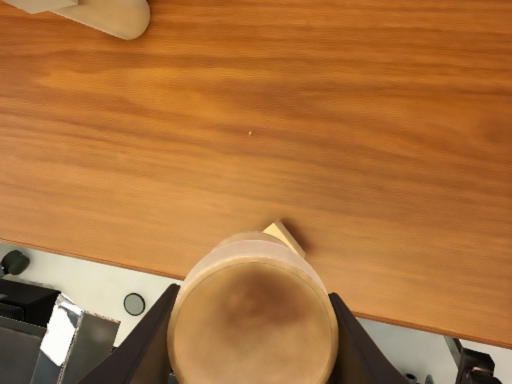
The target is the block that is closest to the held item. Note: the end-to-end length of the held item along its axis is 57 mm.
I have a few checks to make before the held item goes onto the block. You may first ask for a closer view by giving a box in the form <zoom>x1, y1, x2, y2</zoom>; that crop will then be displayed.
<zoom>120, 104, 400, 384</zoom>
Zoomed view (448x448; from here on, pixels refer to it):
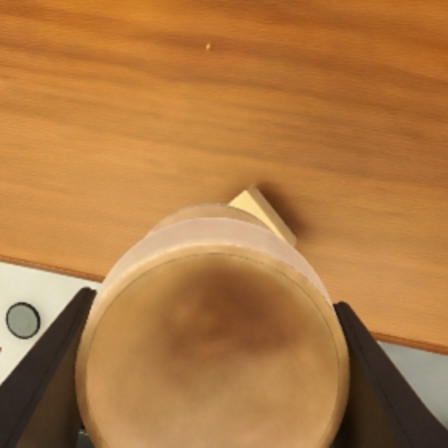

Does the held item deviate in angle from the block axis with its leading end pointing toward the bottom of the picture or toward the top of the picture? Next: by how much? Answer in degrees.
1 degree down

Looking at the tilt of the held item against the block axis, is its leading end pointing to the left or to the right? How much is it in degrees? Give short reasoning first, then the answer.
Leading end at (211, 283)
50 mm back along its center line: (212, 363)
If it were straight, that would be at (140, 364)
The difference has a component of 69.7 px to the right
At about 5.36 px/mm, that's 69.7 / 5.36 = 13.0 mm
Its tail end leans asin(13.0 / 50) = 15° that way, so its leading end points to the left
Final answer: 15 degrees left

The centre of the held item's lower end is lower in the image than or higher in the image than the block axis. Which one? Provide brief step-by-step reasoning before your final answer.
Leading end at (211, 283), block at (240, 241)
Gap along the axis ≈ 83.0 mm
Pushed straight on, it lands at (267, 218)
Its miss has a component of 24.5 px toward the top of the picture
Scale that way ≈ 2.59 px/mm
Offset = 24.5 / 2.59 = 9.5 mm
Final answer: higher

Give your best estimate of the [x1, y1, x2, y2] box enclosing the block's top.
[189, 188, 294, 293]

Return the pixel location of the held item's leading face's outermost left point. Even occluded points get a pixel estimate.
(129, 283)

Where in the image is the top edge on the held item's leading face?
(211, 202)

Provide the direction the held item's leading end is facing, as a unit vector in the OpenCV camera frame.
[-0.02, -0.07, 1.00]

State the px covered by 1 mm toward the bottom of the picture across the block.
2.6
